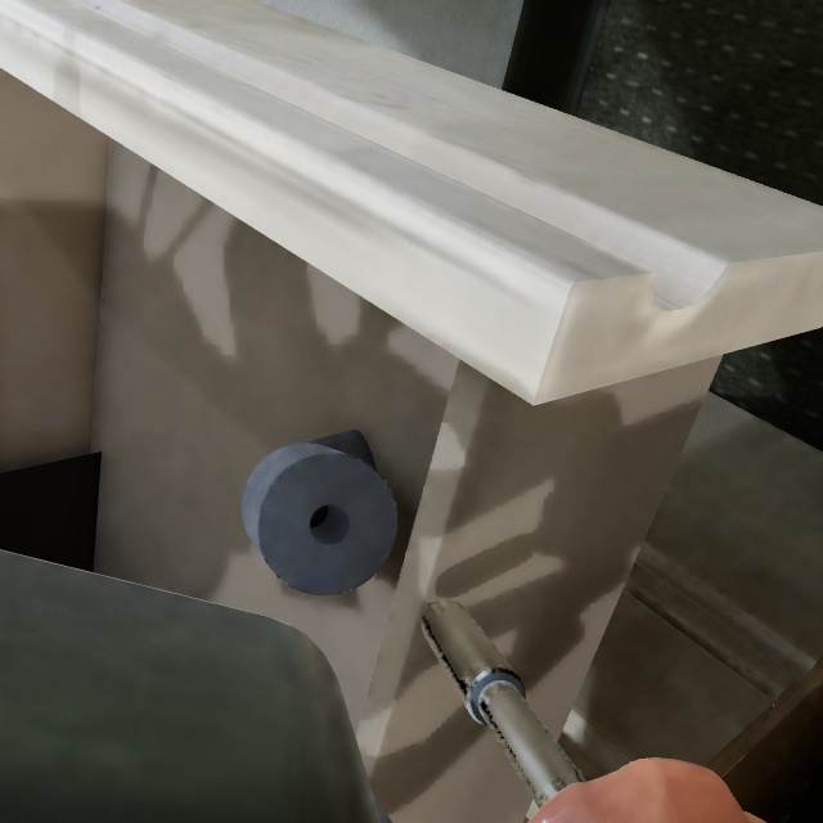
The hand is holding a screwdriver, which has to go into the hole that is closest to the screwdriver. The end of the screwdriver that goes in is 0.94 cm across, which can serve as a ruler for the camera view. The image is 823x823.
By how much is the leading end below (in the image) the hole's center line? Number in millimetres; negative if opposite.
0
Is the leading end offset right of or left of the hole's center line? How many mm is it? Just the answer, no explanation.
0 mm
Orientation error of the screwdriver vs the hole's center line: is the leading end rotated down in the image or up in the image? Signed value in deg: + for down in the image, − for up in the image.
-3
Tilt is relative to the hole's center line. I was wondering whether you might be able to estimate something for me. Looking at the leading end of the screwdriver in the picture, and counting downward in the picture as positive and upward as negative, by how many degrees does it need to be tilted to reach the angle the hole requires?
+3°
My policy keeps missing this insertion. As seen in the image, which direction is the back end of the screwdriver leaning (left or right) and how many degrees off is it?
Left, 6 degrees
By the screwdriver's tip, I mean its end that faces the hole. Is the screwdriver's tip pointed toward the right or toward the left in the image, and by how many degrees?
Toward the right, 6°
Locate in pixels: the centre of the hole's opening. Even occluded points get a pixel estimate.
[329, 524]
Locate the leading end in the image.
[432, 604]
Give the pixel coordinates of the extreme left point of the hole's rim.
[309, 525]
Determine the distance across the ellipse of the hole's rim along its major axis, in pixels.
41
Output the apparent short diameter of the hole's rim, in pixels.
39
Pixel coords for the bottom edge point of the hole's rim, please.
[329, 544]
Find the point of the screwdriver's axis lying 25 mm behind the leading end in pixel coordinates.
[462, 648]
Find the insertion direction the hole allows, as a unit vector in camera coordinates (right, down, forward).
[-0.30, -0.04, 0.95]
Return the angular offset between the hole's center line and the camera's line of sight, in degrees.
15
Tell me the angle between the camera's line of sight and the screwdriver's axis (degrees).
22
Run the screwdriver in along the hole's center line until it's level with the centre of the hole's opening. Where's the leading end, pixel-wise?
[329, 524]
